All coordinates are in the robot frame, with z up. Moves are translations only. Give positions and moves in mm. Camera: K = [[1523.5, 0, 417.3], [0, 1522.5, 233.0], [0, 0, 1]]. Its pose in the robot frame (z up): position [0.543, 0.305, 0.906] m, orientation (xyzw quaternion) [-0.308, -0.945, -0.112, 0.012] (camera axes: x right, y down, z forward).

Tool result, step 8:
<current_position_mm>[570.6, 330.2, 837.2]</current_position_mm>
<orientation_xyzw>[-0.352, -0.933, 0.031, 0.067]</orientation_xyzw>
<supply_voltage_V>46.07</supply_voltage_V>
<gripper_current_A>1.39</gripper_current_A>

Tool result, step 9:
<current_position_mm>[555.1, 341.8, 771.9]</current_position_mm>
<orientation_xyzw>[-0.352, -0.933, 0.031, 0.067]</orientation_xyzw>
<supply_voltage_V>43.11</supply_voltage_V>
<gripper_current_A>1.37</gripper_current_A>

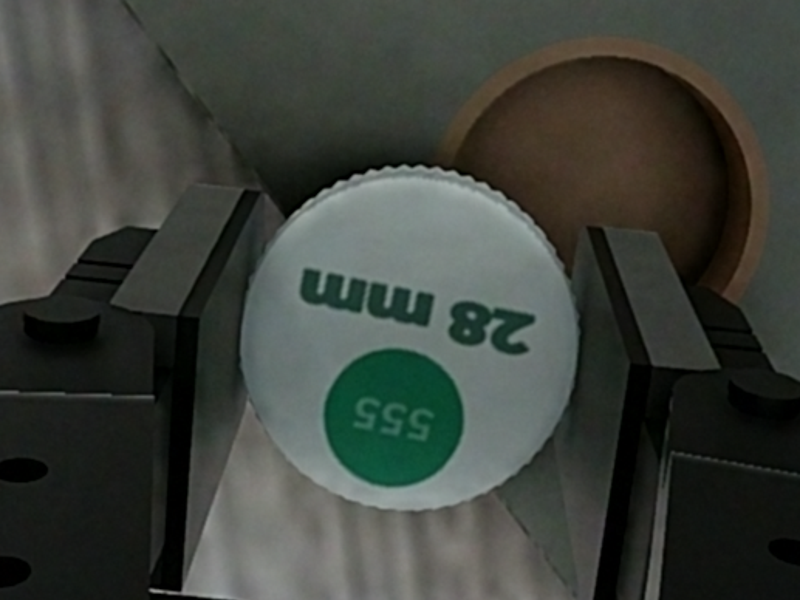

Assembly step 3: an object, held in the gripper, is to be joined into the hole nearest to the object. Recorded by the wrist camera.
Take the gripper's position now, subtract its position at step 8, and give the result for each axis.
[-15.5, 11.6, -65.3]
